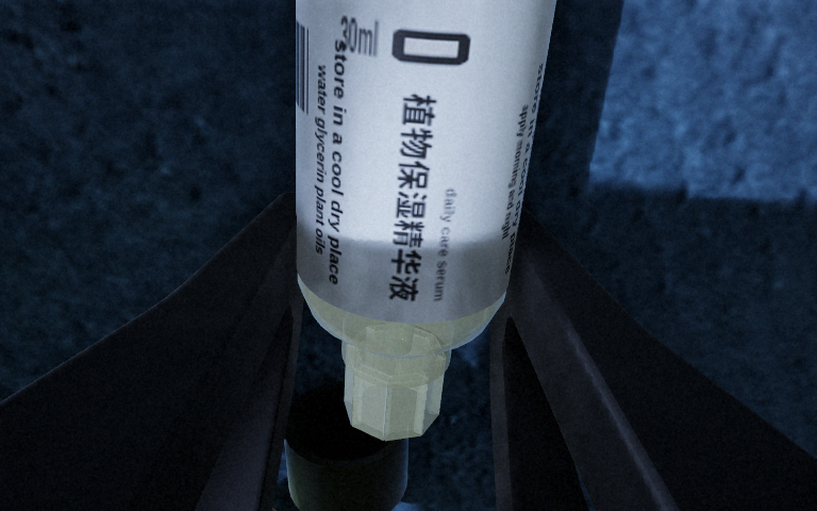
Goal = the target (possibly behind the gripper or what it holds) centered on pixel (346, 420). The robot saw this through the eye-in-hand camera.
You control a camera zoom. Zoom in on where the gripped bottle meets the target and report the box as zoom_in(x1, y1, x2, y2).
zoom_in(160, 31, 640, 511)
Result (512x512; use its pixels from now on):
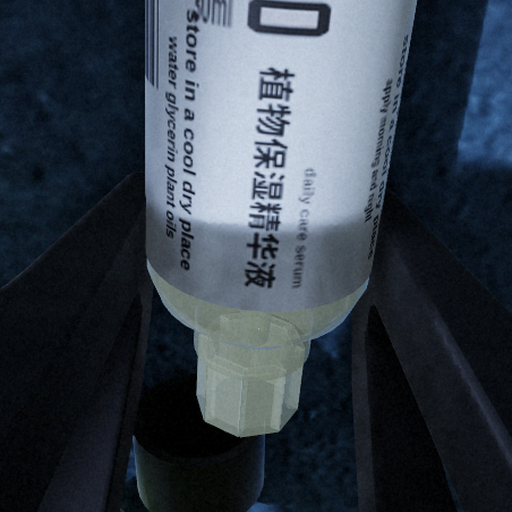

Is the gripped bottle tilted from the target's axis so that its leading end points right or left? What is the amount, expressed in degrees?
4° left

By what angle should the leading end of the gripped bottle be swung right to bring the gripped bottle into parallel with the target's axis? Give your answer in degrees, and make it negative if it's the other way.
4

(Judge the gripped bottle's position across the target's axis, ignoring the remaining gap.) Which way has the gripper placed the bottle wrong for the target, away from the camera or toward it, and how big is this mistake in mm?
Away from the camera, 0.9 mm.

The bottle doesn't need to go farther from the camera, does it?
No, it doesn't.
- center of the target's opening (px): (198, 415)
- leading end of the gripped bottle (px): (246, 401)
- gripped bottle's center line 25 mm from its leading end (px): (260, 242)
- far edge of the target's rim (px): (199, 378)
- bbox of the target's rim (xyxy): [141, 379, 255, 458]
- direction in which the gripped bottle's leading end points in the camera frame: [-0.07, 0.87, 0.48]
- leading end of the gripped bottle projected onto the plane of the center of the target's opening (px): (246, 409)
